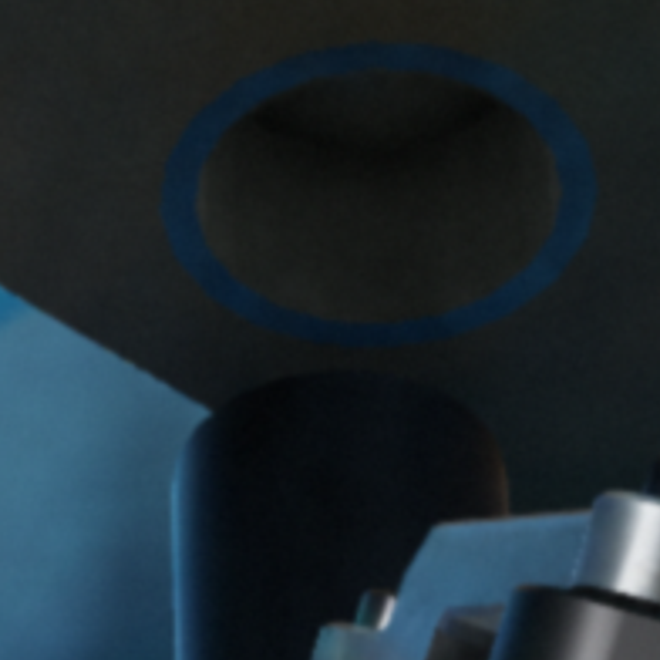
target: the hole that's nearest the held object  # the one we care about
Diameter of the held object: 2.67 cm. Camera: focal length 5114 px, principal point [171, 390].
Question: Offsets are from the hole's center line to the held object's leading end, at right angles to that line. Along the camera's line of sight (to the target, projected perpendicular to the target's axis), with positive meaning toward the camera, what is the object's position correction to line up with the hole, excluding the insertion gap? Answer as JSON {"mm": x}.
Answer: {"mm": 17}
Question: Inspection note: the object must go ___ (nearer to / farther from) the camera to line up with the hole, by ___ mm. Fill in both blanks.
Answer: Nearer to, 17 mm
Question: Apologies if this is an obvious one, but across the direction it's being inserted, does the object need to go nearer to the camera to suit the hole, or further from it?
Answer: nearer
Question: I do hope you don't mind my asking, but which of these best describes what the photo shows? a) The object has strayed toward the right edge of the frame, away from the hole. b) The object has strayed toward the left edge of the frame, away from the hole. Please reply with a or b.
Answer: b
